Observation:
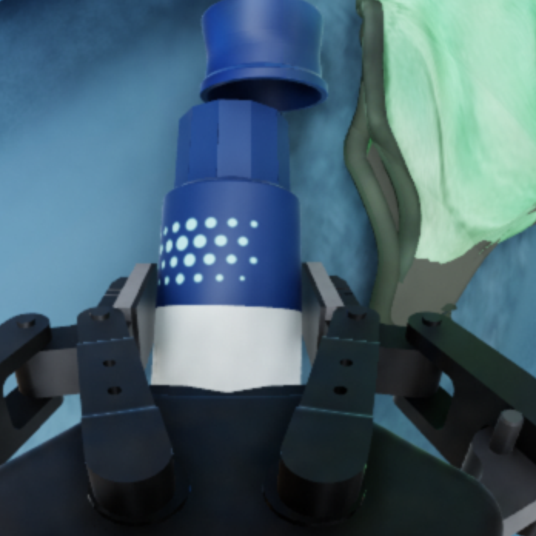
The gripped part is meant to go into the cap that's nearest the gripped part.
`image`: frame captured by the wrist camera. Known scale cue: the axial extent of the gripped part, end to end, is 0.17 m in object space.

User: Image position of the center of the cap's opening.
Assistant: [263, 97]
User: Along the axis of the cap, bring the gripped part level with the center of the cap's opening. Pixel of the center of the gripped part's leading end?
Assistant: [233, 101]
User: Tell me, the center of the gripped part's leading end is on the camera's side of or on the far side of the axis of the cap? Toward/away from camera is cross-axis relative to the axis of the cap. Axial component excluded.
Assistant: Far side
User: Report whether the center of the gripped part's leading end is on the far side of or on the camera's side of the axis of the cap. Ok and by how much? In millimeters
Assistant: Far side, 5 mm
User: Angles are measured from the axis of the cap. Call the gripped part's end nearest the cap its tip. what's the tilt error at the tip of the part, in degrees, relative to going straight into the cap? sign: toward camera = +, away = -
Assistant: -15°
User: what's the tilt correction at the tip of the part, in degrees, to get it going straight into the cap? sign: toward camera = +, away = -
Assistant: +15°
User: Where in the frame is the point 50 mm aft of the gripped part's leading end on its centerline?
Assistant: [230, 257]
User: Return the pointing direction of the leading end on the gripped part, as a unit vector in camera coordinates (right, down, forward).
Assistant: [0.04, -0.94, 0.33]
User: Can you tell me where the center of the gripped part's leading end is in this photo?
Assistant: [233, 127]
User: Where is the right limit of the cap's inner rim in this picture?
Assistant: [321, 98]
